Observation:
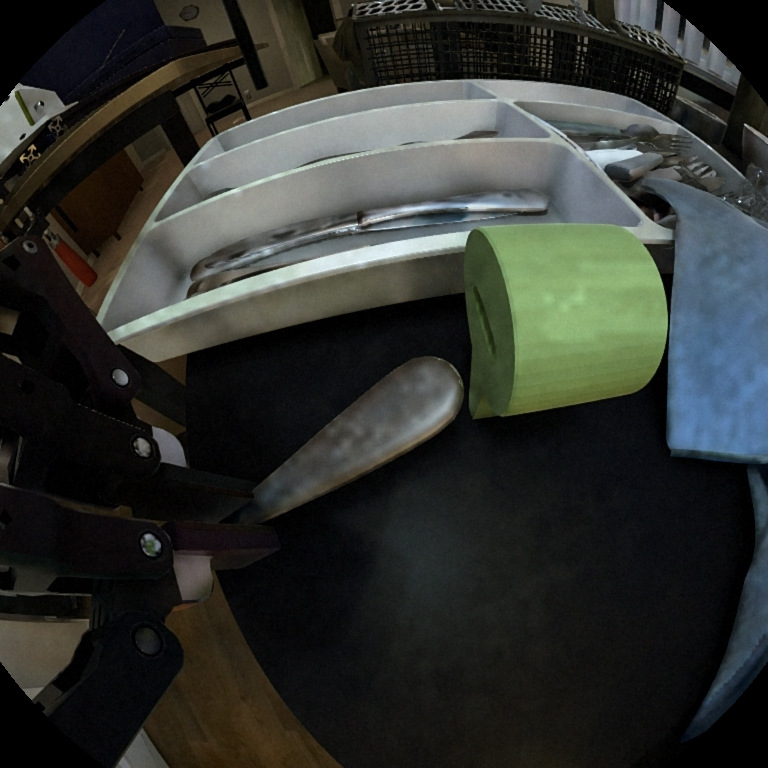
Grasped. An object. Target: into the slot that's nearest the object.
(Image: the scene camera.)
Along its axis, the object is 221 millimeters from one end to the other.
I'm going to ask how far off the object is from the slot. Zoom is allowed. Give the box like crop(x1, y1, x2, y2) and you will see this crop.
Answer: crop(110, 200, 510, 600)
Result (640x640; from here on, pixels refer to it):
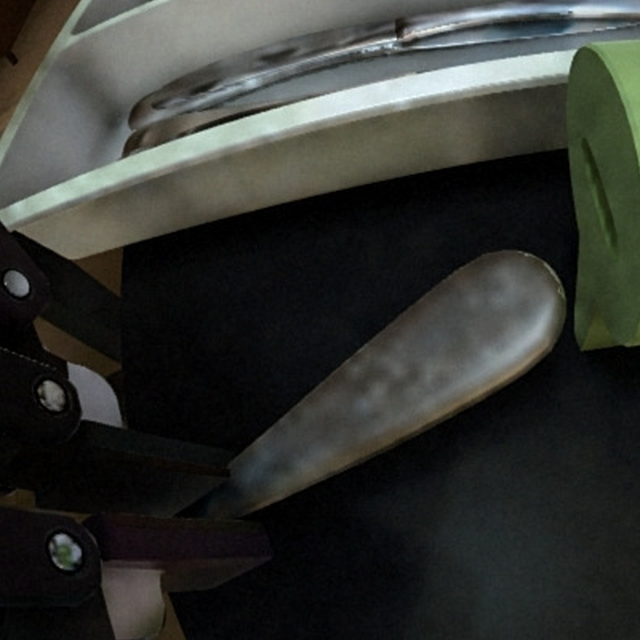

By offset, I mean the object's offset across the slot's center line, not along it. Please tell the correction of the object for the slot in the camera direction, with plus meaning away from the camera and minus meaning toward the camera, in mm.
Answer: -2 mm

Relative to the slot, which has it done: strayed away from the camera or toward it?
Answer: away

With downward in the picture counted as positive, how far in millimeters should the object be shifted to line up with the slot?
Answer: -11 mm

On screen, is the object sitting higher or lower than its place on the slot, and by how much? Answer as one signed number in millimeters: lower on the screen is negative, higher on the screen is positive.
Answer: -11 mm

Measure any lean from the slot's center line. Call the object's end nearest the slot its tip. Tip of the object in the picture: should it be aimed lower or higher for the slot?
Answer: lower

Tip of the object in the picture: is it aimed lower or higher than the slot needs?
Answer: higher
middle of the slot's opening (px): (599, 195)
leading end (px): (555, 272)
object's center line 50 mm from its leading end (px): (309, 441)
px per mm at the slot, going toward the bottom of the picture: 6.6
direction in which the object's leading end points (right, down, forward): [0.81, -0.57, -0.14]
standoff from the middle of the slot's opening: 8 mm
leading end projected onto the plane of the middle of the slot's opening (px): (606, 265)
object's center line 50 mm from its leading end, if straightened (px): (253, 314)
